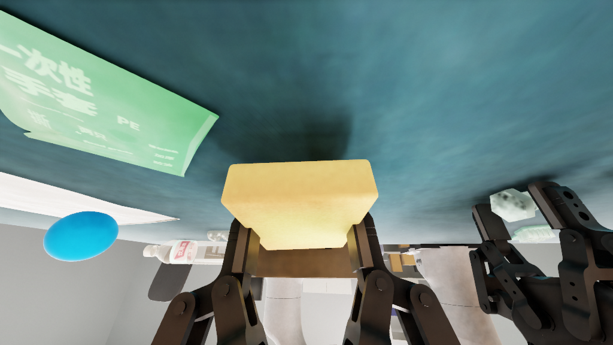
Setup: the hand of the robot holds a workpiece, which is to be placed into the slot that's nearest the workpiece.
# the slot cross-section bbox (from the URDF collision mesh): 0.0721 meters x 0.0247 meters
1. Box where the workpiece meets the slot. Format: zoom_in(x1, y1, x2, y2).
zoom_in(210, 160, 380, 330)
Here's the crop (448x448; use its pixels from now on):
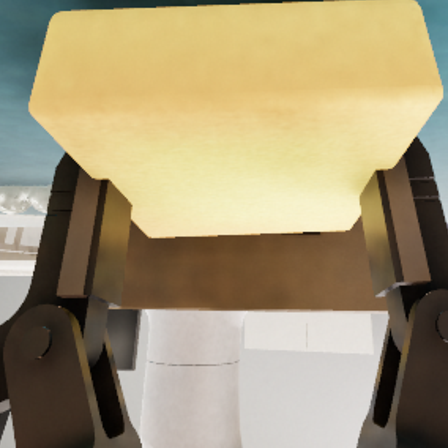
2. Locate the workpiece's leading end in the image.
(248, 203)
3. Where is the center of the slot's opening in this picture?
(236, 200)
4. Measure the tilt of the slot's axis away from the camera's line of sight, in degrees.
9.6°
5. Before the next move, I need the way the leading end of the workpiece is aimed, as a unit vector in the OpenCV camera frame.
[0.03, 0.55, 0.83]
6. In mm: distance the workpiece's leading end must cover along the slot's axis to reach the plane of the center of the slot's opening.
Can't tell exactly when looking along the axis: roughly 22 to 43 mm. A look from the side would help.
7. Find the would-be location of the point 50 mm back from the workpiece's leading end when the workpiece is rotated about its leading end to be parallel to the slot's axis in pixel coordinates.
(240, 171)
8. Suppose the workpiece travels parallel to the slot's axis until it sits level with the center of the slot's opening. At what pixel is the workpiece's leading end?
(251, 215)
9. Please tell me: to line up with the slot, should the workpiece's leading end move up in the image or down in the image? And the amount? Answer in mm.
up, 5.6 mm
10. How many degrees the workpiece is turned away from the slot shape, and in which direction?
2.6° counterclockwise
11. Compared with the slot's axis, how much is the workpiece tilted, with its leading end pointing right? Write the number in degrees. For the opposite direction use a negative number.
0.1
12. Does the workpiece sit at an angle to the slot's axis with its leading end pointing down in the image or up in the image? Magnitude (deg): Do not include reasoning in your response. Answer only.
down, 5.4°
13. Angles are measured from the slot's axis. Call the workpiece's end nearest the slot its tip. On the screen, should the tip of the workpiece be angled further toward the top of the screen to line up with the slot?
Yes
